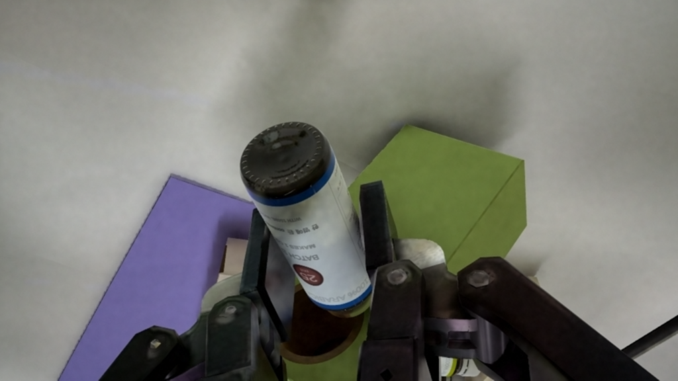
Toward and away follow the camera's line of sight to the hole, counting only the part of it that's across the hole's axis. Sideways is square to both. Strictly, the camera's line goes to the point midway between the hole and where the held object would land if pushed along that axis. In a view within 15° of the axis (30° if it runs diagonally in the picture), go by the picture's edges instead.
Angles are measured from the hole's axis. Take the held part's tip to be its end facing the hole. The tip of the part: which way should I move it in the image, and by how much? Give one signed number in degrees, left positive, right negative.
2°
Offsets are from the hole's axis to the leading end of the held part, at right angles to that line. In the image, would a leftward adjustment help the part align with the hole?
Yes
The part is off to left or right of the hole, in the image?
Right
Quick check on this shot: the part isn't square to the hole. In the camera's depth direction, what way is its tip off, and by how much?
Away from the camera, 4°
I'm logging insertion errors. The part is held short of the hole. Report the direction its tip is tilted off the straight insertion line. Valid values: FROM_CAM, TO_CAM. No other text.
FROM_CAM
